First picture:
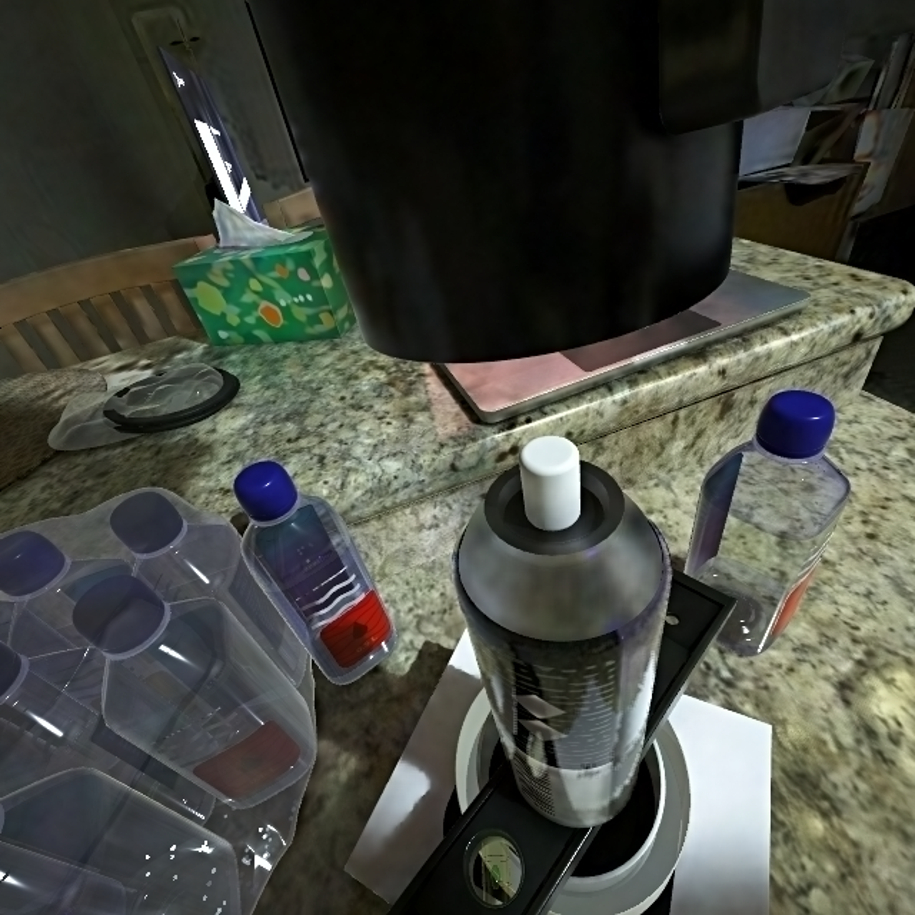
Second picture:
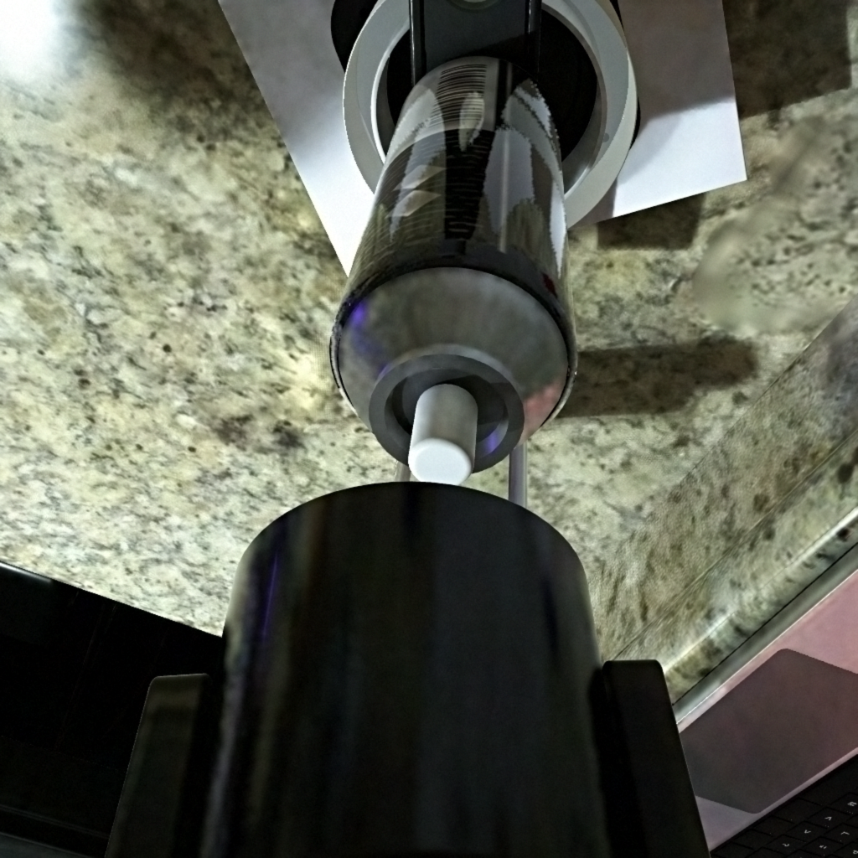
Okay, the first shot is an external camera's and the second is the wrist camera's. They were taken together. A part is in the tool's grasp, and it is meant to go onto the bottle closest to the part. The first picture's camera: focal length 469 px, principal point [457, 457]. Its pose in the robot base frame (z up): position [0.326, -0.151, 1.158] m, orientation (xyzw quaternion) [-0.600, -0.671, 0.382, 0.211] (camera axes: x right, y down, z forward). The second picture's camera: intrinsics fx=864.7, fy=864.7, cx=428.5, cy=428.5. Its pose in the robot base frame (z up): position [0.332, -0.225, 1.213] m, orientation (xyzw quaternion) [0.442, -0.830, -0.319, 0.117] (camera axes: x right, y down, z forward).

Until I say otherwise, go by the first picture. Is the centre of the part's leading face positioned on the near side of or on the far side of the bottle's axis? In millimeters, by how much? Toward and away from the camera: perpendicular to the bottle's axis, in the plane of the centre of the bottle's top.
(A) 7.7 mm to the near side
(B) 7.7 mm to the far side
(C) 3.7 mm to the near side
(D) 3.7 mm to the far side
C
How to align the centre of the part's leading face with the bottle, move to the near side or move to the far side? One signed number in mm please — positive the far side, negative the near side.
+3.7
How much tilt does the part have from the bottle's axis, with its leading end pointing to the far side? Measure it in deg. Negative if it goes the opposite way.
-4.7
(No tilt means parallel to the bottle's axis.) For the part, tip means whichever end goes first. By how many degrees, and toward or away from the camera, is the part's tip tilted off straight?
4.7 degrees, toward the camera.
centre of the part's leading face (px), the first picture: [529, 287]
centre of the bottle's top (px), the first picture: [548, 451]
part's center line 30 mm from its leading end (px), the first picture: [495, 21]
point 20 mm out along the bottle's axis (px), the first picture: [542, 361]
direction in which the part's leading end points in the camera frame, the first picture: [0.22, 0.81, 0.55]
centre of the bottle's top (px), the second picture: [440, 467]
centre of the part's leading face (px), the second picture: [411, 606]
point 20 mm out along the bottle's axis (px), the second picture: [430, 549]
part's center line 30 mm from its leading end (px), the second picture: [408, 808]
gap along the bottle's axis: 34.5 mm
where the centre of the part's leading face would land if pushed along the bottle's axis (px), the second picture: [431, 452]
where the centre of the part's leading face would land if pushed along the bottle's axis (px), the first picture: [543, 463]
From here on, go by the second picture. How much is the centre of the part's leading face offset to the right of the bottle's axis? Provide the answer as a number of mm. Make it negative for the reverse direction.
-1.9
